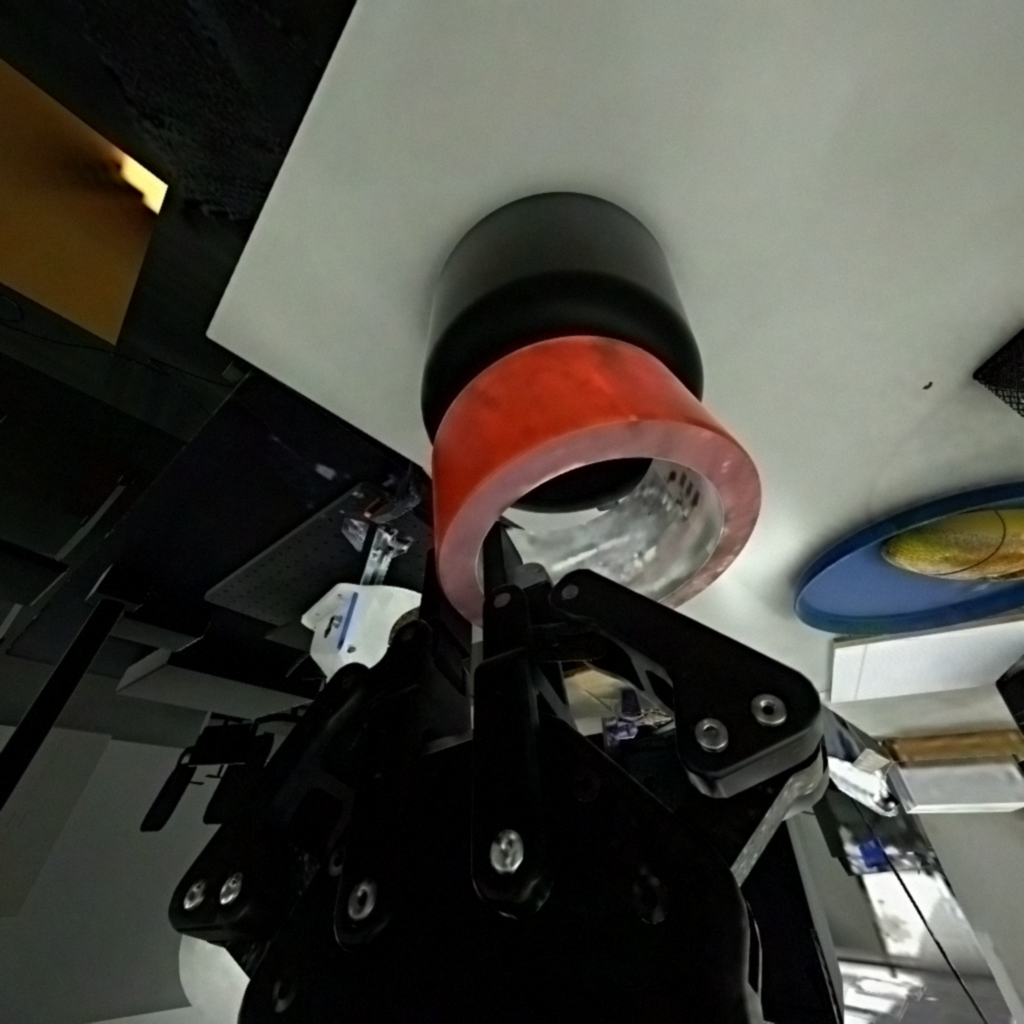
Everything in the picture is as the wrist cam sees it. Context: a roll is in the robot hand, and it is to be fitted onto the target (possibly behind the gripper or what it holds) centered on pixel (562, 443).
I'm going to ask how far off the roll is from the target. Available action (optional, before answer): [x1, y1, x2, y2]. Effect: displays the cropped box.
[360, 300, 750, 690]
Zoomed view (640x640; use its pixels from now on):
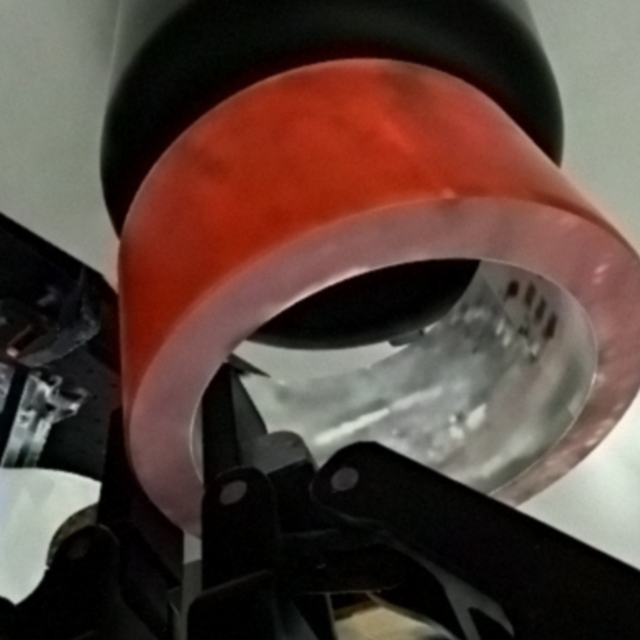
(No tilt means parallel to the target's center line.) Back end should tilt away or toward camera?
away
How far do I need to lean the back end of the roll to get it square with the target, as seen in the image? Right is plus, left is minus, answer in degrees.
-11.0°
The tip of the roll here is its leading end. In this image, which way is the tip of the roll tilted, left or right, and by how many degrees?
Left, 11.0 degrees
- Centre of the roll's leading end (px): (331, 266)
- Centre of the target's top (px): (332, 235)
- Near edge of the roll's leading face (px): (306, 61)
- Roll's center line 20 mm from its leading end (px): (353, 322)
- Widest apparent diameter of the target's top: 335 px
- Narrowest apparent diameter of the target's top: 251 px
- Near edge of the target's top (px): (319, 86)
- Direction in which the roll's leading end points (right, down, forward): [-0.16, -0.69, 0.71]
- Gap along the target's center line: 12.5 mm
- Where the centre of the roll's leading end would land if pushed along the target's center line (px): (327, 230)
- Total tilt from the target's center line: 12.2°
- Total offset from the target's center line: 2.0 mm
